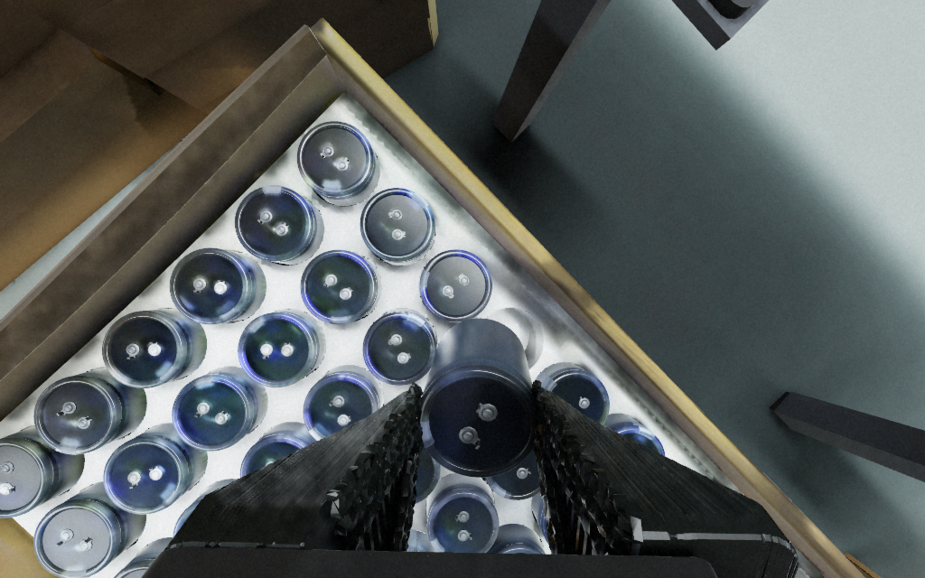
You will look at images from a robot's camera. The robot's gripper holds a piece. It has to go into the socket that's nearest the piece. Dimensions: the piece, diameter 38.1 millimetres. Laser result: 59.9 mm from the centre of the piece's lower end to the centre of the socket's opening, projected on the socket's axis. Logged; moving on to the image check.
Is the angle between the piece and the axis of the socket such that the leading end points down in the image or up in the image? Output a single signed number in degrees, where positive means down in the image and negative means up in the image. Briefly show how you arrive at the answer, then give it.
Leading end at (480, 360)
50 mm back along its center line: (477, 426)
If it were straight, that would be at (501, 390)
The difference has a component of 36.6 px down in the image
At about 3.26 px/mm, that's 36.6 / 3.26 = 11.2 mm
Its rear end leans asin(11.2 / 50) = 13° that way, so its leading end points up in the image
Answer: -13

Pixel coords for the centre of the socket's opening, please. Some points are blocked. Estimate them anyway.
(510, 342)

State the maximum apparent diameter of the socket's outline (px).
69 px

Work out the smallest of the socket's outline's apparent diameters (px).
67 px

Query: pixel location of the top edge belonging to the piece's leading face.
(480, 317)

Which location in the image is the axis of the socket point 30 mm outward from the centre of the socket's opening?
(522, 350)

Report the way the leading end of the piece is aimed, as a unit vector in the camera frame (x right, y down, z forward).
[0.06, -0.24, 0.97]

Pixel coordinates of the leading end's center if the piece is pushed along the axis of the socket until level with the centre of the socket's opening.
(466, 340)
